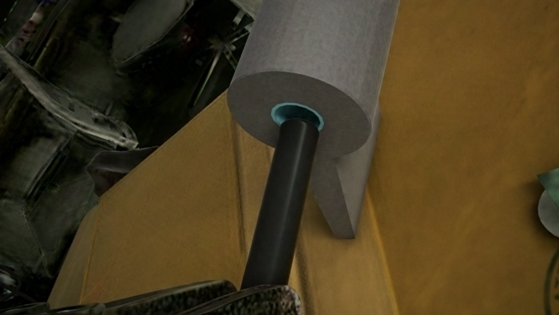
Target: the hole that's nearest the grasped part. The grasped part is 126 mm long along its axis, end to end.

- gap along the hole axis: 1 mm
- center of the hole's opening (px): (297, 118)
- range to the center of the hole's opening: 15.3 cm
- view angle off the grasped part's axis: 61°
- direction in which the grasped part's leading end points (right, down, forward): [0.21, -0.88, 0.43]
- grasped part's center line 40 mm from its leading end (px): (267, 269)
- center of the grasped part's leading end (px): (300, 125)
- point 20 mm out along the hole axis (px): (277, 183)
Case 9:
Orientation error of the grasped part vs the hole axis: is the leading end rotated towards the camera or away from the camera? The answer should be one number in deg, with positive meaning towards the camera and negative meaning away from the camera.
3
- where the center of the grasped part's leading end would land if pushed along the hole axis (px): (301, 121)
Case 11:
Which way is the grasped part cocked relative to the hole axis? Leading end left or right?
left
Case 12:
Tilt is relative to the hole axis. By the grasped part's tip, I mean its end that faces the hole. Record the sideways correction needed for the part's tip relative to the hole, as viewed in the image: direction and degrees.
Right, 3°
